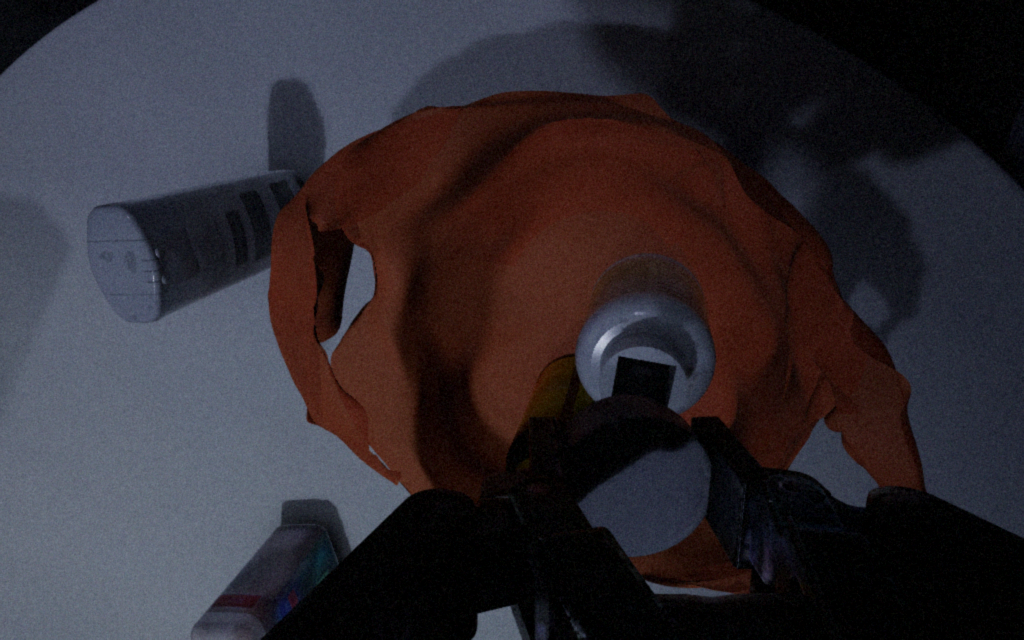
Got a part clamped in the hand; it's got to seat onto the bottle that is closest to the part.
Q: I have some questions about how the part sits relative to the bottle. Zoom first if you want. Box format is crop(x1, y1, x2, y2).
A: crop(430, 180, 790, 540)
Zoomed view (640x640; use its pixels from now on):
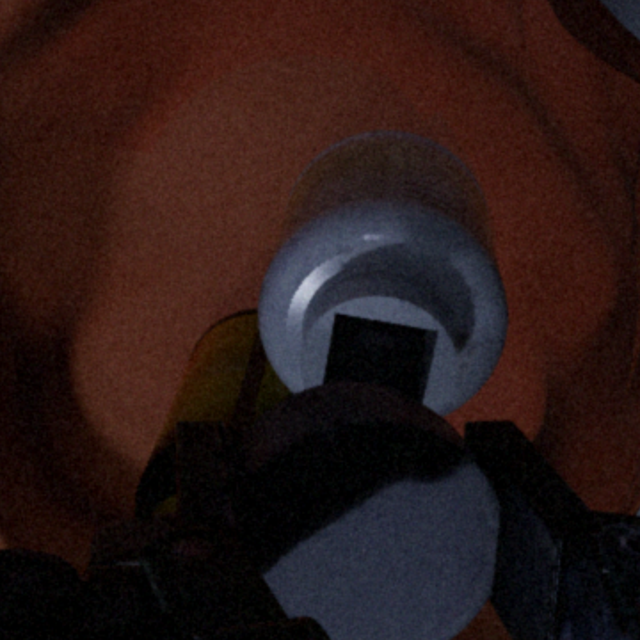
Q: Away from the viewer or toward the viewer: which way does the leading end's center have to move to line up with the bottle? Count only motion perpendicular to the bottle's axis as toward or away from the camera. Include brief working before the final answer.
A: Leading end at (343, 491), bottle at (377, 367)
Gap along the axis ≈ 63.3 mm
Pushed straight on, it lands at (358, 322)
Its miss has a component of 42.5 px toward the viewer
Scale that way ≈ 4.37 px/mm
Offset = 42.5 / 4.37 = 9.7 mm
Final answer: away
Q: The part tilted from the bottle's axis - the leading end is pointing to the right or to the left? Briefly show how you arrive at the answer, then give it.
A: Leading end at (343, 491)
10 mm back along its center line: (355, 526)
If it were straight, that would be at (339, 529)
The difference has a component of 15.9 px to the right
At about 7.07 px/mm, that's 15.9 / 7.07 = 2.2 mm
Its rear end leans asin(2.2 / 10) = 13° that way, so its leading end points to the left
Final answer: left
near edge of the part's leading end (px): (348, 381)
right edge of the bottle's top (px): (457, 374)
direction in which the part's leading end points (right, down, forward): [-0.01, -0.29, 0.96]
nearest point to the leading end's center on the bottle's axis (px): (368, 548)
